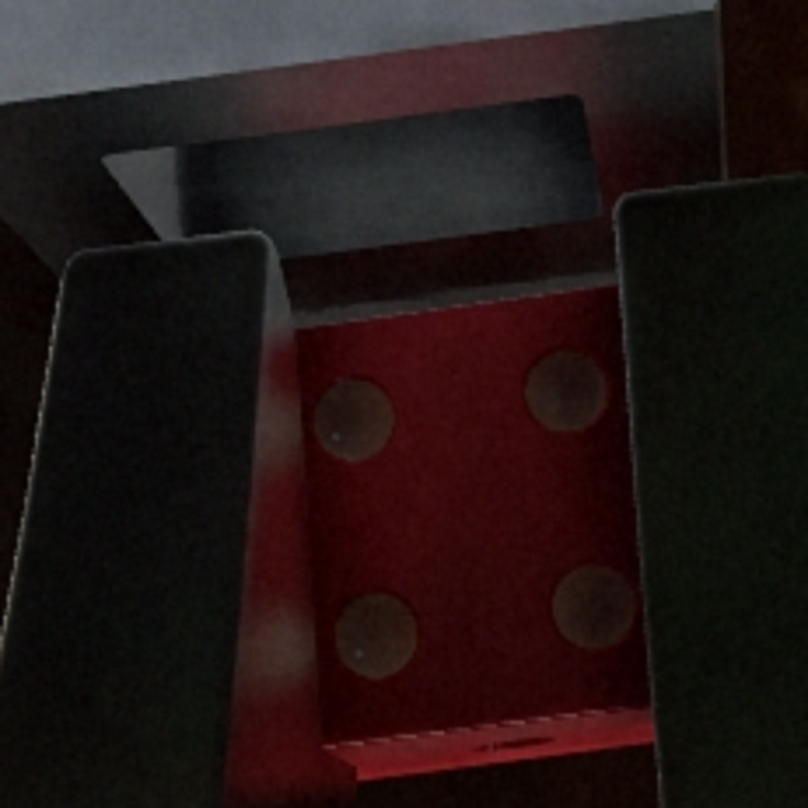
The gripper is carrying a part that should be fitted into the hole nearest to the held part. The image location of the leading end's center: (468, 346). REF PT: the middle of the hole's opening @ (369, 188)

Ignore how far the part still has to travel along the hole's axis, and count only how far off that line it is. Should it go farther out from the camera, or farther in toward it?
Farther in toward the camera, 9.2 mm.

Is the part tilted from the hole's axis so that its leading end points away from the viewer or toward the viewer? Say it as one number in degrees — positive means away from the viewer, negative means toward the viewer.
-0.3

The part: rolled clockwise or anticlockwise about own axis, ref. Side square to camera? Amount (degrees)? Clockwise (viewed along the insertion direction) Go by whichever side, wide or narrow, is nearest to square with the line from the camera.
4.4 degrees anticlockwise

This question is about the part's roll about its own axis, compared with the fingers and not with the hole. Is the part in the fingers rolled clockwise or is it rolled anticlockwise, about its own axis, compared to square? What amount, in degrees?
0.2 degrees anticlockwise

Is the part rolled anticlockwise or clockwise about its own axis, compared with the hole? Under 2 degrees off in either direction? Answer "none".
none

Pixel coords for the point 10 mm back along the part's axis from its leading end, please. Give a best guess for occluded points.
(500, 613)

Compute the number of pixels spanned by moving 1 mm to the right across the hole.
28.6

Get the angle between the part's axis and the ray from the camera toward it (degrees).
77.6

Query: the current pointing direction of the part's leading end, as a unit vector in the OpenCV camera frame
[-0.12, -0.95, 0.30]

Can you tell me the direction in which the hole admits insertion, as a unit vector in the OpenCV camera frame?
[-0.11, -0.95, 0.30]

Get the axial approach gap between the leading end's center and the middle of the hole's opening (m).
0.0039

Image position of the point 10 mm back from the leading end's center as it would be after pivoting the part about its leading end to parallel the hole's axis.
(497, 613)

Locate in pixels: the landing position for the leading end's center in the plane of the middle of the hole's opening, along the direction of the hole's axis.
(457, 246)

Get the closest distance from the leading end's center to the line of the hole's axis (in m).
0.0097
